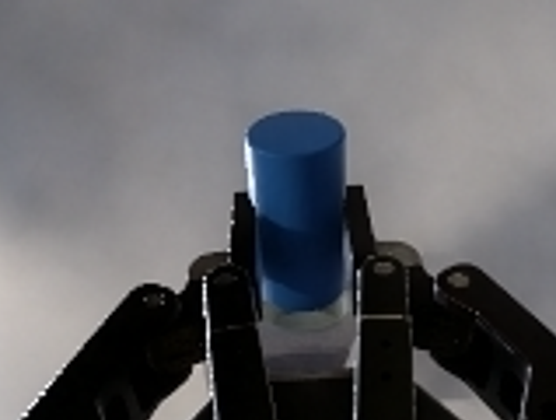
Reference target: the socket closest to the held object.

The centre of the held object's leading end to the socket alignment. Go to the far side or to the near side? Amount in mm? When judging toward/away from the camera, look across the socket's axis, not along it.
Can't tell exactly from this view: somewhere between 6.0 mm to the near side and 4.0 mm to the far side. I'd look again from closer, or from another side.
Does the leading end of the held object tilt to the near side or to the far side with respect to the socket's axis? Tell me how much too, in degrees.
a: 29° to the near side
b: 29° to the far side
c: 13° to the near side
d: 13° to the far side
d
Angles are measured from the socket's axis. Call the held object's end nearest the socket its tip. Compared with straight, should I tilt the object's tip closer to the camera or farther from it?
Closer to the camera.
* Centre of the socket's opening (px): [304, 306]
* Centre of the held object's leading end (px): [303, 285]
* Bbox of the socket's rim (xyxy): [260, 285, 348, 329]
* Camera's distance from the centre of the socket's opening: 22.2 cm
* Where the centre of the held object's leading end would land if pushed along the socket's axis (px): [304, 299]
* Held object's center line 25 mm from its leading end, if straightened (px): [298, 215]
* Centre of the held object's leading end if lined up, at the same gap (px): [303, 291]
